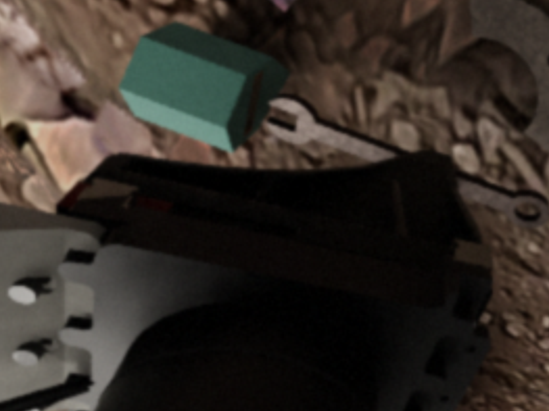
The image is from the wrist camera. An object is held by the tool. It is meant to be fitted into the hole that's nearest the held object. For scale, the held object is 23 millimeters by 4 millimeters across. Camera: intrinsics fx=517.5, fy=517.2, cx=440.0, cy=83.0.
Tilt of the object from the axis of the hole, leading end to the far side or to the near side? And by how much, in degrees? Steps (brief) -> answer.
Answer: If it were straight, the object would be seen about 72° from end-on
It's seen about 73° from end-on
Its tail end leans 73 - 72 = 1° to the far side, so its leading end points to the near side
Final answer: 1 degree to the near side

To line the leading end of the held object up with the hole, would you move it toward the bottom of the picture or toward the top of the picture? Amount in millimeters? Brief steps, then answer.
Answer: Leading end at (269, 110), hole at (253, 104)
Gap along the axis ≈ 6.4 mm
Pushed straight in, it lands at (254, 104)
Its miss has a component of 0.6 px toward the top of the picture
Scale that way ≈ 2.45 px/mm
Offset = 0.6 / 2.45 = 0.2 mm
Final answer: 0.2 mm down

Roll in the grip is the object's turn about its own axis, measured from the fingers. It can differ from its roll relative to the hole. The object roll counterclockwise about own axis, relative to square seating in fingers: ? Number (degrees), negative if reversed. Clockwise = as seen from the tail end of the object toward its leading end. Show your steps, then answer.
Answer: Across its leading end, its midline runs from (267, 122) to (270, 96)
Square in the fingers, that would run from (266, 124) to (272, 95)
So it's rolled about 10° counterclockwise
Final answer: 10
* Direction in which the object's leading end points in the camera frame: [-0.94, -0.35, 0.02]
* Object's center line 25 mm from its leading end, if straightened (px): (325, 131)
